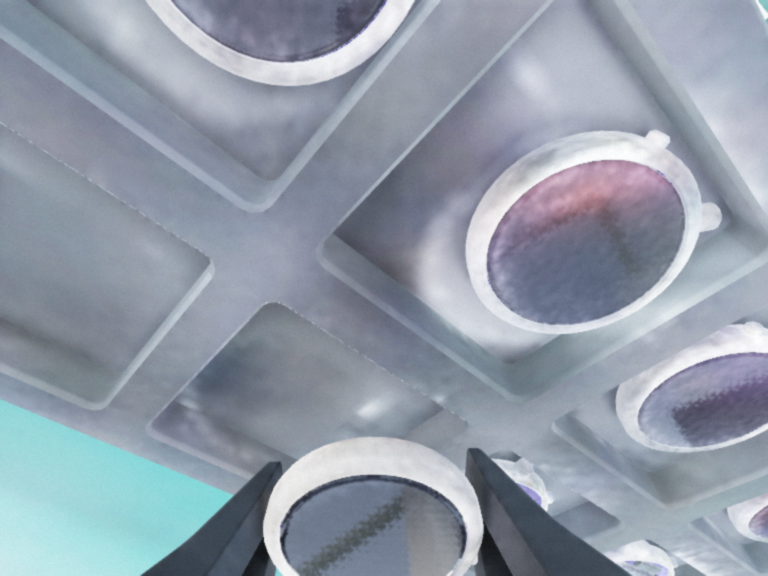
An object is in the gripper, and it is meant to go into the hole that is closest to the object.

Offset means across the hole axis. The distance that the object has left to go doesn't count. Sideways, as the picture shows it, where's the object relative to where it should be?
Too far right
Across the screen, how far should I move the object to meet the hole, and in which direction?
17.4 mm to the left
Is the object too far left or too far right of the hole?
right
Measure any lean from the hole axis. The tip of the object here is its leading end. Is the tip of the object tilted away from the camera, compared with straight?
Yes
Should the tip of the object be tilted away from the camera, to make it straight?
No
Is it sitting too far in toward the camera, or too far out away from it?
Too far in toward the camera
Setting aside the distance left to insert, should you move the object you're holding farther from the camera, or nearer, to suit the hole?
Farther
